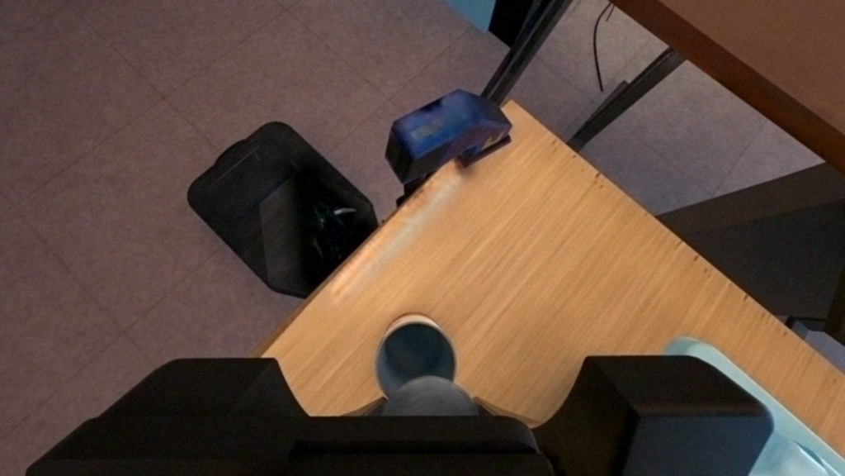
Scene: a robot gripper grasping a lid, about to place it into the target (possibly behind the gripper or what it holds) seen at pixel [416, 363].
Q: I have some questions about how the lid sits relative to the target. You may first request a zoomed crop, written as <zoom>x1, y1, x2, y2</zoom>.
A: <zoom>320, 196, 600, 476</zoom>
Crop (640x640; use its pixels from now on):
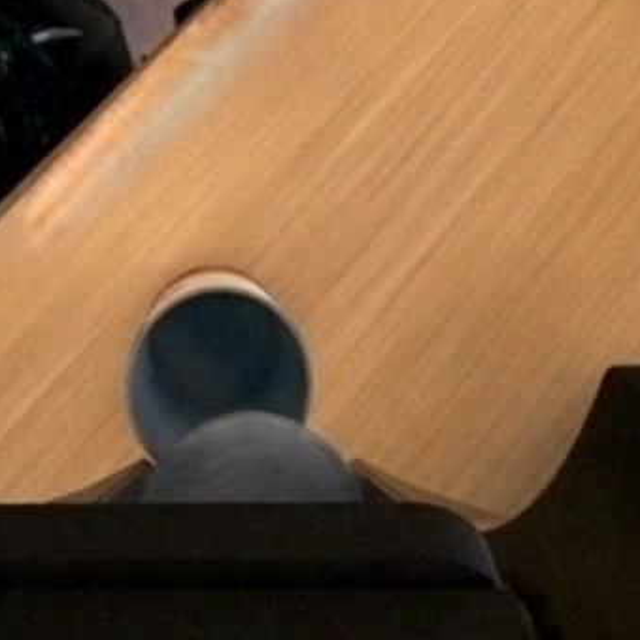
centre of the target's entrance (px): (219, 383)
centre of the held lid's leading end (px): (250, 502)
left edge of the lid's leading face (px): (153, 515)
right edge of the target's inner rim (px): (306, 366)
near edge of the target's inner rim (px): (204, 291)
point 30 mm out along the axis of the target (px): (224, 425)
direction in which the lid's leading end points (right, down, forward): [0.01, -0.11, 0.99]
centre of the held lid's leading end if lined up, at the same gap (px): (221, 399)

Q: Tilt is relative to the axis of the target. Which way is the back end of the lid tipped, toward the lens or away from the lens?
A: Away from the lens

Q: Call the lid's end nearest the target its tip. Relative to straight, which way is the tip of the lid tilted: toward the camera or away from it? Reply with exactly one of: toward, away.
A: toward

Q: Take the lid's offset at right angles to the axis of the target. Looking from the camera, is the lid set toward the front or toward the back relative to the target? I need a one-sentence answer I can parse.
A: It is set toward the back.

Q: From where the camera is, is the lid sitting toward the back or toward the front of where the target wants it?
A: back

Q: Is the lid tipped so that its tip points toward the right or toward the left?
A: Its tip points toward the right.

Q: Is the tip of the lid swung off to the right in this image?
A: Yes.

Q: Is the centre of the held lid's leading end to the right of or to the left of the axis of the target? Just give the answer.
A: right

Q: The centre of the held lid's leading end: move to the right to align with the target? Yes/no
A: no
